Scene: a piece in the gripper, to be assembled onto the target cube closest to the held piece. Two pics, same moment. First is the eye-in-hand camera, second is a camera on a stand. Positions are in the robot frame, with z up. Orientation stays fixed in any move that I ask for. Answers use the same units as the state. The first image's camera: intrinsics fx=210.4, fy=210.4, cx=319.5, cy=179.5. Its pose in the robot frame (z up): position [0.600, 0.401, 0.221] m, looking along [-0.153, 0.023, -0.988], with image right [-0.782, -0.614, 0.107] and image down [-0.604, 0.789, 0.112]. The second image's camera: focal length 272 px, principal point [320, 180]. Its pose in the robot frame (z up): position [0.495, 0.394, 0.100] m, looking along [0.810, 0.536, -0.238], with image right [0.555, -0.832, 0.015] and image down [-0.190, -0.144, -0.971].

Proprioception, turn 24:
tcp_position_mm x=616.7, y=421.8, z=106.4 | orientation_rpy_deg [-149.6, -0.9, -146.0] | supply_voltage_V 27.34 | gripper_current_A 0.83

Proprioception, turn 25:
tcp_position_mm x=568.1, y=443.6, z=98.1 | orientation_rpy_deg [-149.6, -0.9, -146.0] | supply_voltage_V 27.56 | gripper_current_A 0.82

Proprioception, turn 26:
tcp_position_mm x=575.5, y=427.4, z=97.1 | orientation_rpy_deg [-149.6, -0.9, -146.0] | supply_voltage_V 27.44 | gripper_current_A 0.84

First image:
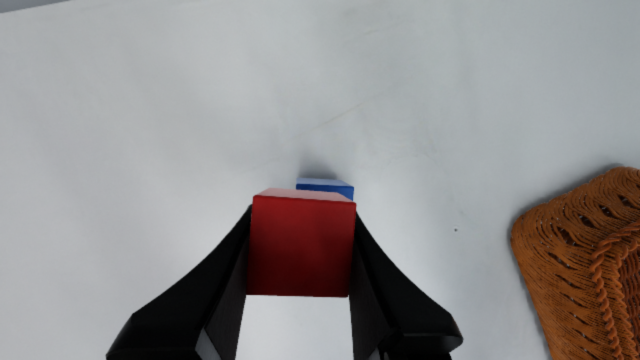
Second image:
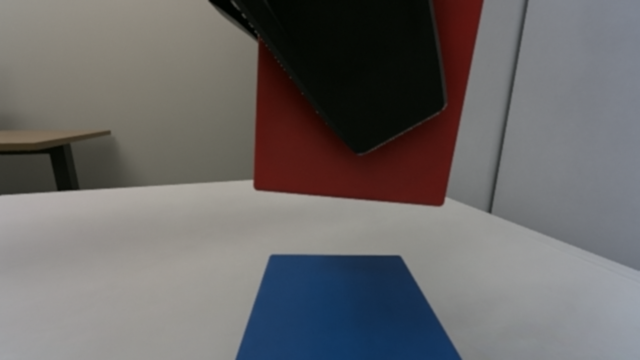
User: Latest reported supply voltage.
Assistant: 27.44 V
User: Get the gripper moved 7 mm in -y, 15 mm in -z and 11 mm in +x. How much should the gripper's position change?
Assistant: x=11.0, y=-7.0, z=-15.0
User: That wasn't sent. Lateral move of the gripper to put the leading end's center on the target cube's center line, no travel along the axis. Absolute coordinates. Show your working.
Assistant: Now at x=575.5, y=427.4, z=97.1
Move by x=-16.4, y=-10.2, z=0.0
x: 575.5 - 16.4 = 559.1
y: 427.4 - 10.2 = 417.2
z: 97.1 + 0.0 = 97.1
Answer: x=559.1, y=417.2, z=97.1
